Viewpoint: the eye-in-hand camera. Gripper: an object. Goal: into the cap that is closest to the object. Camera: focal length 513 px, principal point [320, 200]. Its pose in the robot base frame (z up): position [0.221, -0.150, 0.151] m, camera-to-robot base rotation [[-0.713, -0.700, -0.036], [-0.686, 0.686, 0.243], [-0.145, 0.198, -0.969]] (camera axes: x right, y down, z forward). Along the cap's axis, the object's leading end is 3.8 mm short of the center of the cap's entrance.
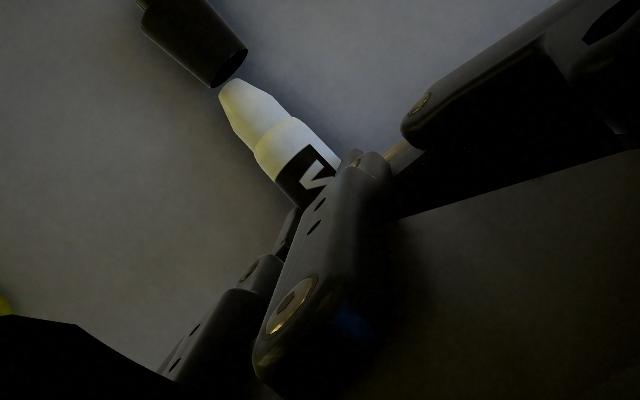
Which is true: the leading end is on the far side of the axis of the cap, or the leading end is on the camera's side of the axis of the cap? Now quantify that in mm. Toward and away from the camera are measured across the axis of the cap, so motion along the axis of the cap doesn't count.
2 mm to the far side
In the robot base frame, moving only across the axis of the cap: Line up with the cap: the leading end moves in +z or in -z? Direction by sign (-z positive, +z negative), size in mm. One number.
-1
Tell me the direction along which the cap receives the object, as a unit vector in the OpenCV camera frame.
[-0.72, -0.70, -0.05]
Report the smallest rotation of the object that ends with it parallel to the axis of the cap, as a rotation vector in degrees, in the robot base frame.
[0, -10, 0]
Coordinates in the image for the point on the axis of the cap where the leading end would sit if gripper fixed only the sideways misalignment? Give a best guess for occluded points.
[238, 77]
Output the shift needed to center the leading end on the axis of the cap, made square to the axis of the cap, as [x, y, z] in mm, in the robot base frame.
[0.0, -4.2, 0.9]
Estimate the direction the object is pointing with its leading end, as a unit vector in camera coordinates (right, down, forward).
[-0.68, -0.73, 0.12]
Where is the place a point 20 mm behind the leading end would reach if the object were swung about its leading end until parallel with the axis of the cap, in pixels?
[280, 139]
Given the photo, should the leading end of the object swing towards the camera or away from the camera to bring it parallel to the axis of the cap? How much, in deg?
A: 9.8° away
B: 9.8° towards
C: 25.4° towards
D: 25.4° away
B
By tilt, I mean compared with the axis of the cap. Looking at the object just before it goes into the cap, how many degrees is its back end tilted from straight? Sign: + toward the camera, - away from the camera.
+9.8°
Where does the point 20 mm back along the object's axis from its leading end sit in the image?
[277, 139]
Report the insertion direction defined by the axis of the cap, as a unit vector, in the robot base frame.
[1.00, 0.00, 0.01]
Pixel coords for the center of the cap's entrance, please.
[228, 67]
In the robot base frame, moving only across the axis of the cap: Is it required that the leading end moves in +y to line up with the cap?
no
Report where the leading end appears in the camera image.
[229, 88]
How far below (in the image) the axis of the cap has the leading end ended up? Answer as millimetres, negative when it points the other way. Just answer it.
4
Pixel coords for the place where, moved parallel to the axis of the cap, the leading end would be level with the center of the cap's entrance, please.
[219, 79]
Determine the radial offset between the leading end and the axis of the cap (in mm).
4
